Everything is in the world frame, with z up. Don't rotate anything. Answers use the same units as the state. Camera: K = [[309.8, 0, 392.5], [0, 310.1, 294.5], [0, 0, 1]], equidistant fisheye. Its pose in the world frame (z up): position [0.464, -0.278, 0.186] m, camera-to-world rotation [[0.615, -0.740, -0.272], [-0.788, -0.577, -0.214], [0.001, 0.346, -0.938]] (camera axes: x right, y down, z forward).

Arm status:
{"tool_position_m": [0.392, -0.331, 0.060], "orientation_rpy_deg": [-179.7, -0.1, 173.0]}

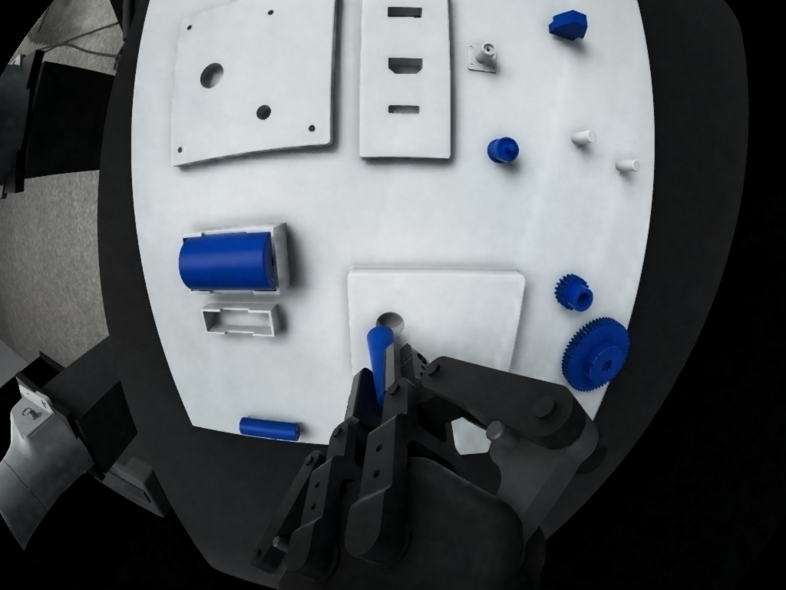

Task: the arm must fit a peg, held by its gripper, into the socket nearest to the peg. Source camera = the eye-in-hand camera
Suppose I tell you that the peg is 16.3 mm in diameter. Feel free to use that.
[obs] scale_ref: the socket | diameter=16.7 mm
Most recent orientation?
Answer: [-179.7, -0.1, 173.0]
